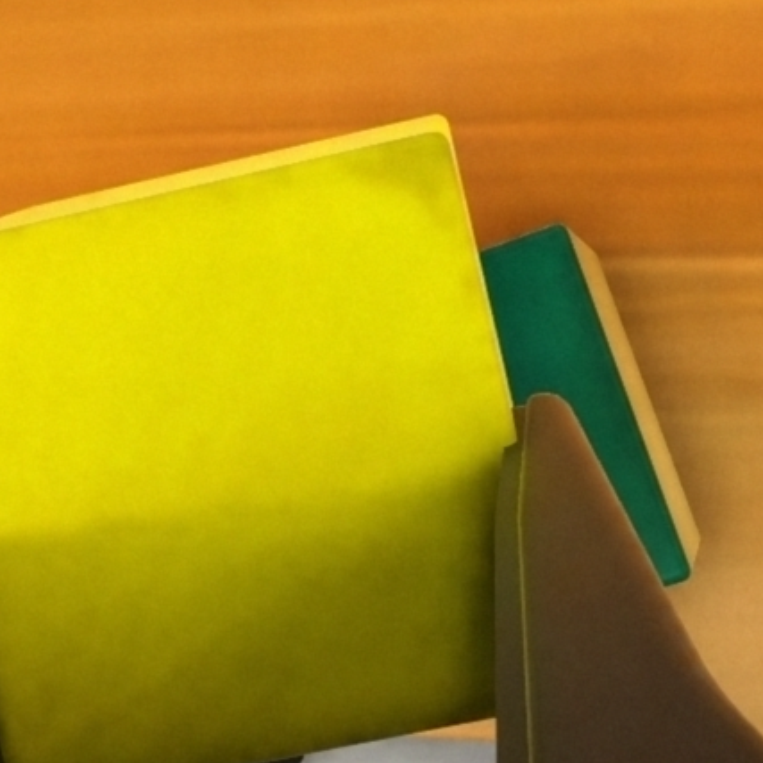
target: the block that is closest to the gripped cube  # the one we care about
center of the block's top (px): (451, 453)
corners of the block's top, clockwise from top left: (229, 335), (566, 218), (694, 583), (336, 688)
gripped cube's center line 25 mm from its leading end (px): (234, 463)
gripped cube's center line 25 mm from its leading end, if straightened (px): (151, 370)
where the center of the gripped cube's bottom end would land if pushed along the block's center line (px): (355, 372)
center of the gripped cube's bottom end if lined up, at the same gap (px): (393, 468)
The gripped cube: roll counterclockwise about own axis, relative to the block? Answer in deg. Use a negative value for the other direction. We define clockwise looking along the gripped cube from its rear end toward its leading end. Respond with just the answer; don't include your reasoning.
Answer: -7
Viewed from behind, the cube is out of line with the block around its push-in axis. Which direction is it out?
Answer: Clockwise
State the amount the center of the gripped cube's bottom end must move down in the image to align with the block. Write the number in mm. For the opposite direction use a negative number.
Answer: 6.3
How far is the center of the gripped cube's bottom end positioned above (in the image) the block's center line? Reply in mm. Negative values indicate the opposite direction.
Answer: 6.3
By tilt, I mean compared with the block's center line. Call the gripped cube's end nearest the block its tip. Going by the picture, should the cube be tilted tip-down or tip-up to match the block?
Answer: tip-down
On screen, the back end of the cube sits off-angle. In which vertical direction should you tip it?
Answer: Up
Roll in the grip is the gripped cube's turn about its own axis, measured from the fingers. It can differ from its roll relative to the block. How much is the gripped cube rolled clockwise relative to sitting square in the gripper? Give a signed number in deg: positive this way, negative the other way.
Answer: -1
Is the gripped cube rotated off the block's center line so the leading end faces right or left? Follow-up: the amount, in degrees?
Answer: left, 10 degrees
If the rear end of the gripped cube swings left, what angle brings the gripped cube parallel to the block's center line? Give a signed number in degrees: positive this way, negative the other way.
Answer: 10
